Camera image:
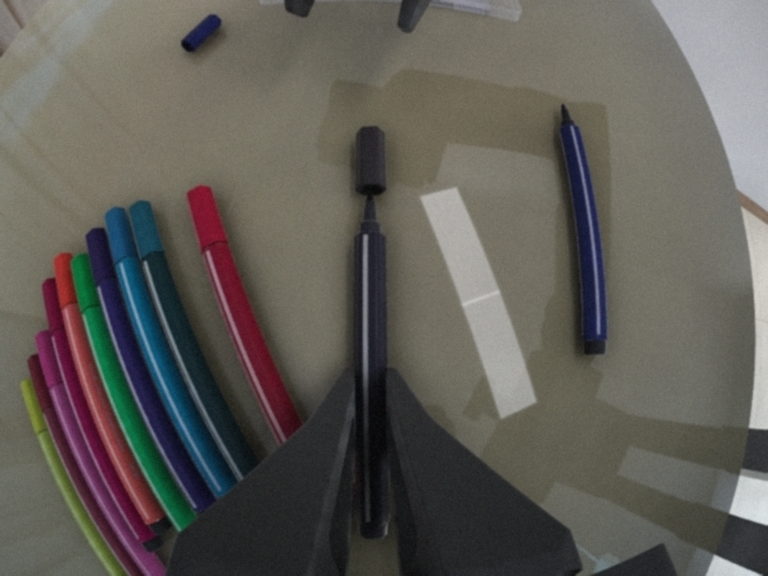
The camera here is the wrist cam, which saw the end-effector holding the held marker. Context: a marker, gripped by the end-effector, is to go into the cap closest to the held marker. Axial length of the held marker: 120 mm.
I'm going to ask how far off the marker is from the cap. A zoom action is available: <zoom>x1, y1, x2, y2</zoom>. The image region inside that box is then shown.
<zoom>330, 160, 440, 270</zoom>
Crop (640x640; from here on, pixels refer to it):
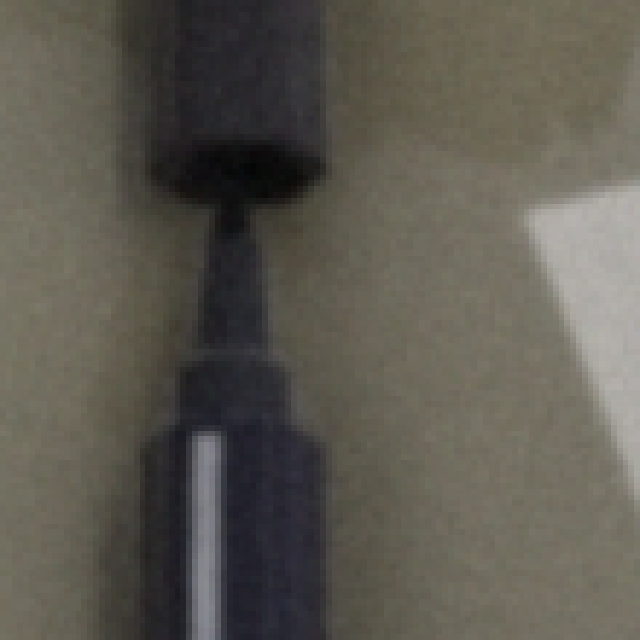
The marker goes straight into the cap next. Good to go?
Yes. It's lined up and straight, so slide it straight in.
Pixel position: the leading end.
(233, 182)
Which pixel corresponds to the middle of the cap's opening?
(238, 174)
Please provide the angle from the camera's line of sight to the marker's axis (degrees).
61 degrees
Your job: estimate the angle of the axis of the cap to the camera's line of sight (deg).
62 degrees
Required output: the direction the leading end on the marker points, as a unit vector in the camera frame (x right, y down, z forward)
[-0.01, -0.97, 0.22]
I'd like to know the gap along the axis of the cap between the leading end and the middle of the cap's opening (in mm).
0.9 mm
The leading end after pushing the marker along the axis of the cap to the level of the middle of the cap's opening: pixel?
(233, 169)
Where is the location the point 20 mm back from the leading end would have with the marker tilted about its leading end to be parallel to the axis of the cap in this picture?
(237, 485)
